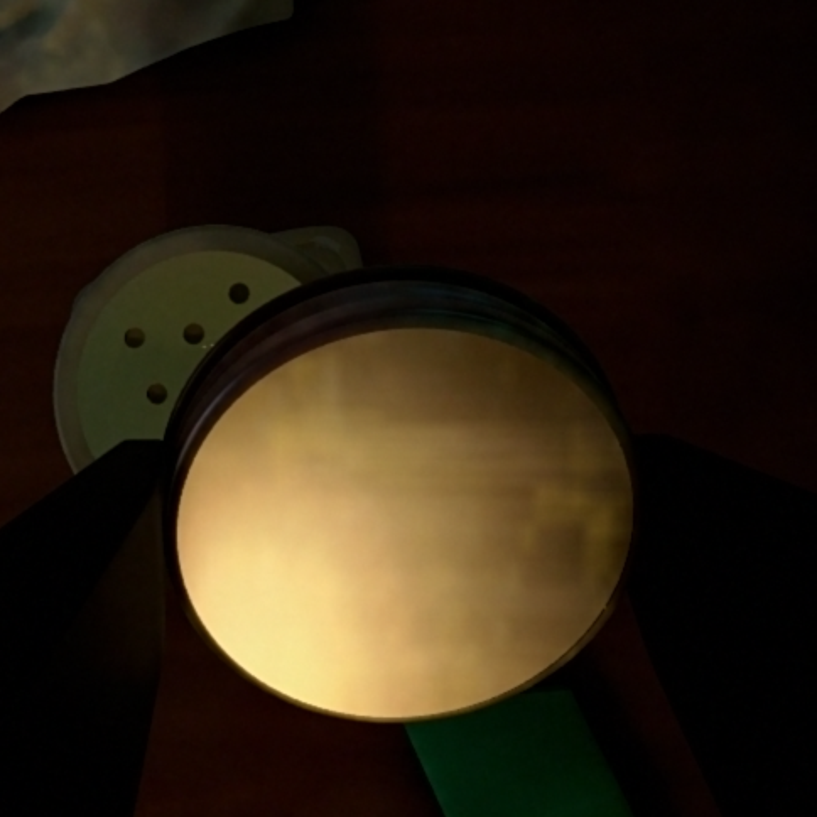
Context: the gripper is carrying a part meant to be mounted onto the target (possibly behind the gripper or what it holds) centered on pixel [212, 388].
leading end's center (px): [388, 481]
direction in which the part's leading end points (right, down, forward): [0.03, -0.41, 0.91]
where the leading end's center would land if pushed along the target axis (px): [387, 474]
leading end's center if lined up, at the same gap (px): [182, 379]

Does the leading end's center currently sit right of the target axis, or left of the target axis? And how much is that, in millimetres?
20.4 mm right

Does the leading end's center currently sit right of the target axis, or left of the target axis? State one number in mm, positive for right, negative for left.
20.4

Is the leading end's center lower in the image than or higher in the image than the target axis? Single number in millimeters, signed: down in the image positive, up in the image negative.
10.0

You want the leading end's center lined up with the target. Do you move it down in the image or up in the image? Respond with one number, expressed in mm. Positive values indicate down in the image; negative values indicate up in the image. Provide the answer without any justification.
-10.0

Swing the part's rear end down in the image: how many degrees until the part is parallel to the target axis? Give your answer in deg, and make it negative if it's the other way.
-27.0

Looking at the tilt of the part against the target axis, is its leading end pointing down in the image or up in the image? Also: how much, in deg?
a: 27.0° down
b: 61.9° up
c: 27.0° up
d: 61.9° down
c
